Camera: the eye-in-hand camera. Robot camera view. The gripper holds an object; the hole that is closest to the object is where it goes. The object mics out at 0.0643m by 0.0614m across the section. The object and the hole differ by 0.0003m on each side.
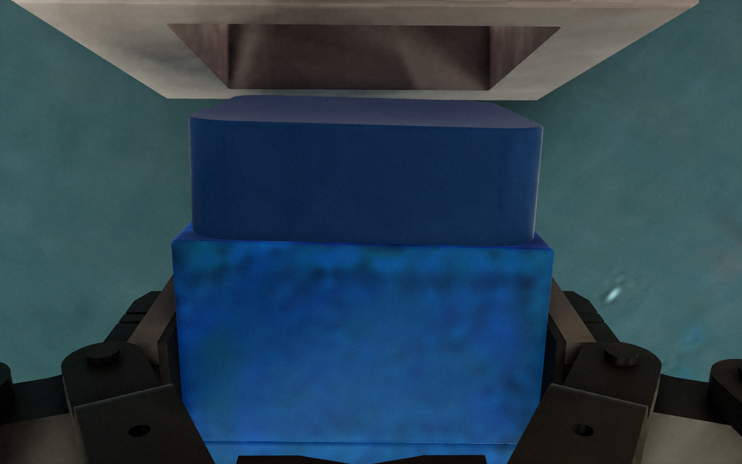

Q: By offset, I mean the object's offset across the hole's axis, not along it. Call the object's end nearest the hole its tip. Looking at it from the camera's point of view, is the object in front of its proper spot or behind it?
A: front
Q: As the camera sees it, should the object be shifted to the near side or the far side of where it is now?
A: the far side
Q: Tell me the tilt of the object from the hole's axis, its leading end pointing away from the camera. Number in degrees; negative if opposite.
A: -13
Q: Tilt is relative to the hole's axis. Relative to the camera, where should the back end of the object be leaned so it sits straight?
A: Toward the camera
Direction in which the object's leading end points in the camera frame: [0.02, -0.97, -0.25]
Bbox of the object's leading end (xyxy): [176, 93, 555, 125]
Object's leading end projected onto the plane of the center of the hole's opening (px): x=366, y=59
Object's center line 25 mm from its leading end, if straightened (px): x=366, y=231
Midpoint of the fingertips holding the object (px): x=362, y=311
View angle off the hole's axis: 78°
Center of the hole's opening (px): x=362, y=64
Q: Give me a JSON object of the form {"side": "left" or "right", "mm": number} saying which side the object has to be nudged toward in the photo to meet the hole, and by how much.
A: {"side": "left", "mm": 1}
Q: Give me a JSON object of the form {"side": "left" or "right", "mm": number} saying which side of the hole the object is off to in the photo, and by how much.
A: {"side": "right", "mm": 1}
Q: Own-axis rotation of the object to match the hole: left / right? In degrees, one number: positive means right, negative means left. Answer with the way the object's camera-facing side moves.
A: 1
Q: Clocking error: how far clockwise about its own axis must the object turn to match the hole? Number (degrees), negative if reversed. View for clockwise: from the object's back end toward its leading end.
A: 1
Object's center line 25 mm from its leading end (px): x=364, y=227
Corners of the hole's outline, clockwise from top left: x=165, y=23, x=562, y=26, x=489, y=90, x=228, y=89
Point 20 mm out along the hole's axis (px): x=362, y=161
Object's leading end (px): x=366, y=106
